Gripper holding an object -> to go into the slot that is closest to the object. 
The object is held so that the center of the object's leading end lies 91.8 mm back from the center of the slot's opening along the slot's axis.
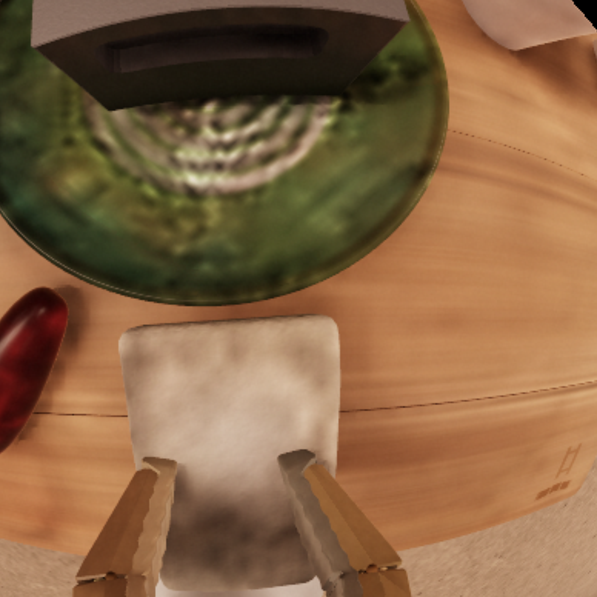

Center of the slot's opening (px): (212, 44)
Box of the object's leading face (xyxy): [124, 312, 329, 327]
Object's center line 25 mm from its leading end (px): (232, 393)
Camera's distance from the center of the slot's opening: 12.6 cm
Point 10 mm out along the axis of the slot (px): (215, 69)
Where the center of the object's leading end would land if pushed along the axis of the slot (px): (203, 48)
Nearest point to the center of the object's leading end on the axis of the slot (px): (237, 320)

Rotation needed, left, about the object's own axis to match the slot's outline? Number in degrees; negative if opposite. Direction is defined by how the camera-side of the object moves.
2

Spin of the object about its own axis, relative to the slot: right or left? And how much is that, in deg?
2° right

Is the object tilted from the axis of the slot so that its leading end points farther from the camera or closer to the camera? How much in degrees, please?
12° farther

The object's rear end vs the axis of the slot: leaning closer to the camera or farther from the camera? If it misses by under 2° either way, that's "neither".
Closer

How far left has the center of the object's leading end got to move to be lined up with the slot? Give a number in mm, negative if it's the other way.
-2.9

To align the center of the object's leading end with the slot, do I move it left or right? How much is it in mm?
2.9 mm right

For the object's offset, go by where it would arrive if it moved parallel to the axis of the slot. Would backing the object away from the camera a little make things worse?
Yes

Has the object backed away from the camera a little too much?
Yes
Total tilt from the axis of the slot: 12°
